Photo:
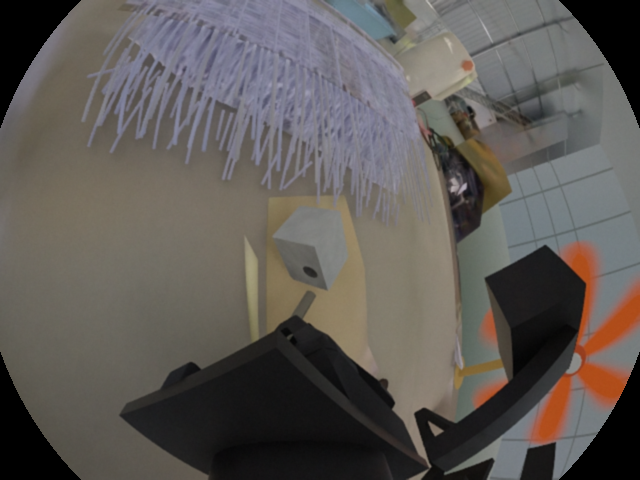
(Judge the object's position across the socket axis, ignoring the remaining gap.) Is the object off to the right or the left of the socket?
It's off to the right.

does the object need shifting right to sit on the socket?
no

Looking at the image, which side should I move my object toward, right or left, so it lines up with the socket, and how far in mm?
Left, 9 mm

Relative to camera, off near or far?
Far

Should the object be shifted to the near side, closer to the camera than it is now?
Yes

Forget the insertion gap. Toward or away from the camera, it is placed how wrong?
Too far away from the camera
